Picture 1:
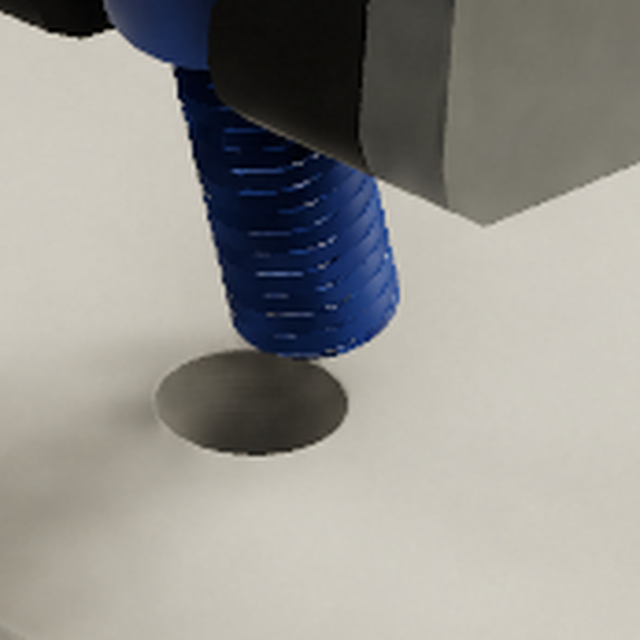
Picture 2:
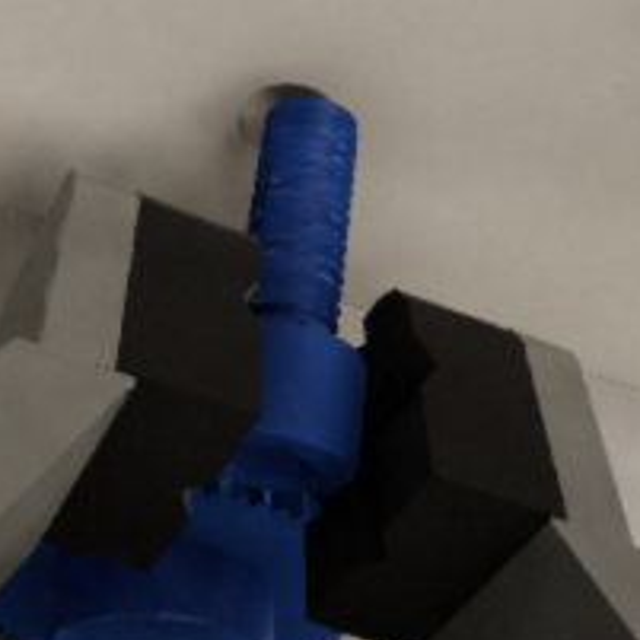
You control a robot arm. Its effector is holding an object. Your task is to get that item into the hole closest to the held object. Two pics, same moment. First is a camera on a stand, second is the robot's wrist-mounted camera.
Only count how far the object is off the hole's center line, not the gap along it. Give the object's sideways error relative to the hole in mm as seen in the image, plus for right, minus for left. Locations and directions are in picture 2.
+2 mm
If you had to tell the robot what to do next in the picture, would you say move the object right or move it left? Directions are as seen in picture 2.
I'd say move it left.
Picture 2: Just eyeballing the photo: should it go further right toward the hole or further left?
It should go further left.
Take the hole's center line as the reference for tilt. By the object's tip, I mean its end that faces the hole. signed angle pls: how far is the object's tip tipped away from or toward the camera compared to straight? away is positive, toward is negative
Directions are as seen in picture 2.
-11°
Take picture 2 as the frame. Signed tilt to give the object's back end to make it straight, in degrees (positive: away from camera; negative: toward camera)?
-11°
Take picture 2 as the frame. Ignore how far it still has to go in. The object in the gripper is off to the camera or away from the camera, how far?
To the camera, 3 mm.
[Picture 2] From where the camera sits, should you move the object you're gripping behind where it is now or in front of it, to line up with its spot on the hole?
Behind
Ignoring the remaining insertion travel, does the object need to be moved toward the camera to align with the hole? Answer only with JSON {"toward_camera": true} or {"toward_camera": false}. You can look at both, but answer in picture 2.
{"toward_camera": false}
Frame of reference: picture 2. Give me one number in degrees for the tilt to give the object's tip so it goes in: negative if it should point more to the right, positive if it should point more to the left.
+9°
